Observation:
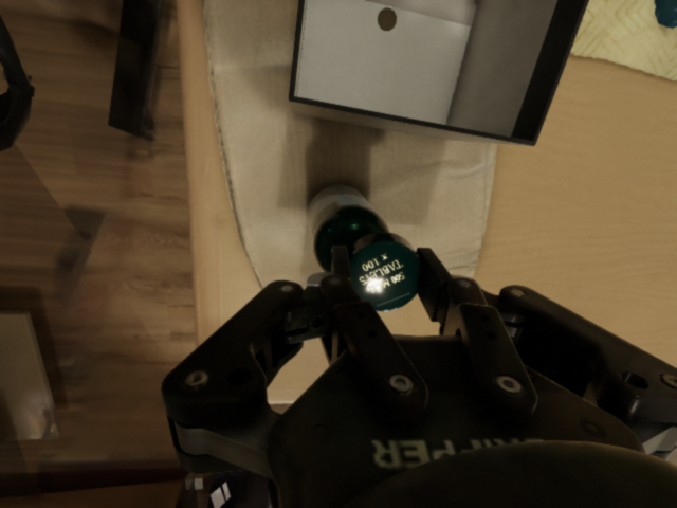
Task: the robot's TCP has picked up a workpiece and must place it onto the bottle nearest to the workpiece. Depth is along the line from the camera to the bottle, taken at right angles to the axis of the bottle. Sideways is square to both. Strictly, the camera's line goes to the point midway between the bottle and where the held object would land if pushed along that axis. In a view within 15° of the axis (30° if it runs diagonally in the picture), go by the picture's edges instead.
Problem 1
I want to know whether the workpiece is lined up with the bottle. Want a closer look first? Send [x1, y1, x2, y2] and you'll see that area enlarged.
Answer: [310, 200, 450, 340]
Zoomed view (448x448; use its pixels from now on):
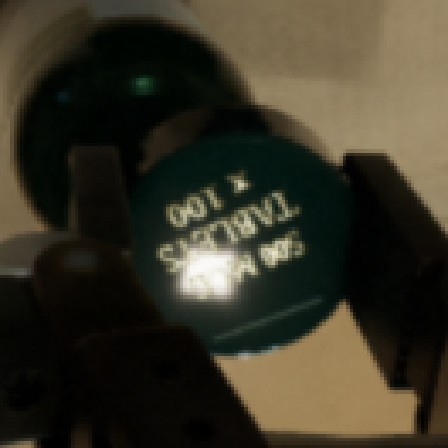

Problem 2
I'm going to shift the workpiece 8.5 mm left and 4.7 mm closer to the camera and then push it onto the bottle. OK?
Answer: Not yet. Swing the workpiece's tail end 7° right, pivoting on its leading end. Then make that move, and push it straight on.

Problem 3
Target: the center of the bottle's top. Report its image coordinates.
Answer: (160, 197)

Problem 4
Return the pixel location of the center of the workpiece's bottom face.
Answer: (226, 213)

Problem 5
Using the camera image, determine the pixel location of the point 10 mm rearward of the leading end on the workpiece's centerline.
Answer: (234, 241)

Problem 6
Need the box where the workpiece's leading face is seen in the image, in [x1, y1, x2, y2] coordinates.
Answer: [107, 101, 346, 316]

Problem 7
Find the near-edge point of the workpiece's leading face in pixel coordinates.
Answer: (174, 114)

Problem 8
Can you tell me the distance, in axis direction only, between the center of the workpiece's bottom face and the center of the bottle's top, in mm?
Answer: 7.6 mm

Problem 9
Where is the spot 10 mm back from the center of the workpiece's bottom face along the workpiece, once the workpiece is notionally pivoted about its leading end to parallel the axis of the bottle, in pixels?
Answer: (241, 239)

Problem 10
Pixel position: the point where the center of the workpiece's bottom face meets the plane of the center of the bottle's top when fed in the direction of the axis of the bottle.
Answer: (215, 196)
